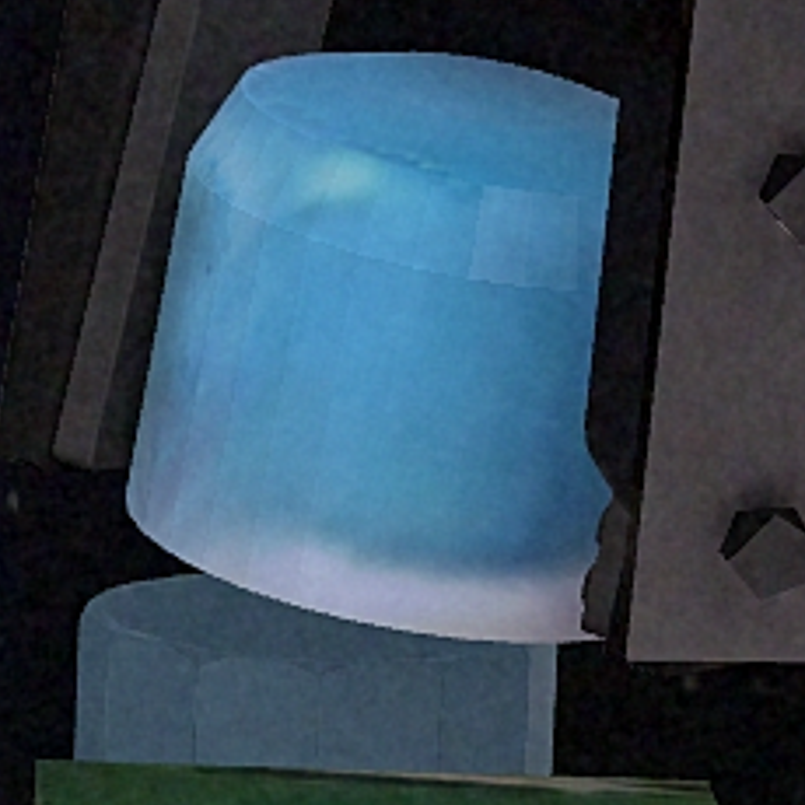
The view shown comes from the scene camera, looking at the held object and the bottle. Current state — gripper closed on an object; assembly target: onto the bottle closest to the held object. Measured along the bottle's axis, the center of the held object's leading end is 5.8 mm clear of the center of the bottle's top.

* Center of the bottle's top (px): (319, 615)
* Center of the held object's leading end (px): (403, 543)
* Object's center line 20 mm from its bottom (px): (455, 266)
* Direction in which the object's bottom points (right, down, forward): [-0.16, 0.94, 0.29]
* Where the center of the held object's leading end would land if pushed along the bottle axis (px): (400, 626)
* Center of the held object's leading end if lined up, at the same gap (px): (322, 532)
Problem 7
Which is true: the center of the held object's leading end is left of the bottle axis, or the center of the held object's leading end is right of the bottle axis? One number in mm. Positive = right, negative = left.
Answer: 6
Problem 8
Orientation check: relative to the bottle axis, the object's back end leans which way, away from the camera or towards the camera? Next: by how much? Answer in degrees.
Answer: 7 degrees towards
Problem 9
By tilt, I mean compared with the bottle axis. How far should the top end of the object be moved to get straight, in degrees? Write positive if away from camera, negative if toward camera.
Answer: +7°
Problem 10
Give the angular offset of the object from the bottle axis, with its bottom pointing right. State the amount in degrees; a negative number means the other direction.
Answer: -8
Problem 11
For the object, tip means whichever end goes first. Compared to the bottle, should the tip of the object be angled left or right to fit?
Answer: Right.
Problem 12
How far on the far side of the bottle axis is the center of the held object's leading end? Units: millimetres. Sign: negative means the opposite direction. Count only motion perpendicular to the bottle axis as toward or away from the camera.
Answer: -3
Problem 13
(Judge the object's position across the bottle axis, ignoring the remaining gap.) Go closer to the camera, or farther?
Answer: Farther.
